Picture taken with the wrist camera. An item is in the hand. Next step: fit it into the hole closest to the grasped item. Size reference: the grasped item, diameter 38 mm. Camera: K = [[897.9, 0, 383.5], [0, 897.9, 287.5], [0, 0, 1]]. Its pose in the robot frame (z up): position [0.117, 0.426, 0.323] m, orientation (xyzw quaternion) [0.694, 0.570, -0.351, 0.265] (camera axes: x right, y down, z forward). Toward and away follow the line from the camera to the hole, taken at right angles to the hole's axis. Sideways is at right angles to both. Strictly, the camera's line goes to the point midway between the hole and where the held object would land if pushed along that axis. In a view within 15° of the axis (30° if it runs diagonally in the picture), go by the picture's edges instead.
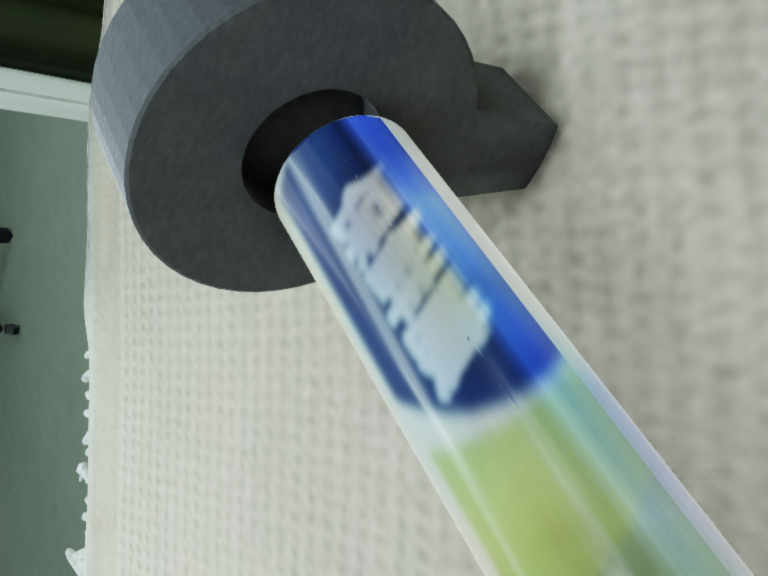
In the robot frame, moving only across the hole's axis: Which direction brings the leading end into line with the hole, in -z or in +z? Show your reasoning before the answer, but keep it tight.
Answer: Move right ≈ -3.1 mm, along [-0.45, 0.64, -0.62]
Move away from the camera ≈ -3.1 mm, along [0.36, -0.51, -0.78]
z: -3.1 × -0.62 + -3.1 × -0.78 = 4.3 mm
So: +z

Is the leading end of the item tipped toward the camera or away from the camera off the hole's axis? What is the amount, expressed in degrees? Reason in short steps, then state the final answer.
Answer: Leading end at (343, 176)
50 mm back along its center line: (436, 314)
If it were straight, that would be at (437, 315)
The difference has a component of 1.5 px toward the camera
At about 2.54 px/mm, that's 1.5 / 2.54 = 0.6 mm
Its tail end leans asin(0.6 / 50) = 1° that way, so its leading end points away from the camera
So: 1° away

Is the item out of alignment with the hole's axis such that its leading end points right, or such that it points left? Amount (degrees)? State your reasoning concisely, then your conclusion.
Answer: Leading end at (343, 176)
50 mm back along its center line: (436, 314)
If it were straight, that would be at (437, 315)
The difference has a component of 0.3 px left
At about 4.62 px/mm, that's 0.3 / 4.62 = 0.1 mm
Its tail end leans asin(0.1 / 50) = 0° that way
So: 0°

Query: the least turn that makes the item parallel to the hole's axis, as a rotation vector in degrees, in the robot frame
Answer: [0, 0, 0]

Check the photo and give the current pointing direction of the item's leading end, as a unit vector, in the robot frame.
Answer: [-0.81, -0.58, -0.01]
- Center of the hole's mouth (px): (314, 155)
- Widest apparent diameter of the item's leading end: 151 px
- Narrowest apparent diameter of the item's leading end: 107 px
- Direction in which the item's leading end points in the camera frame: [-0.43, -0.67, 0.61]
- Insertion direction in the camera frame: [-0.43, -0.68, 0.60]
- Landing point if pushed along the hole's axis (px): (329, 155)
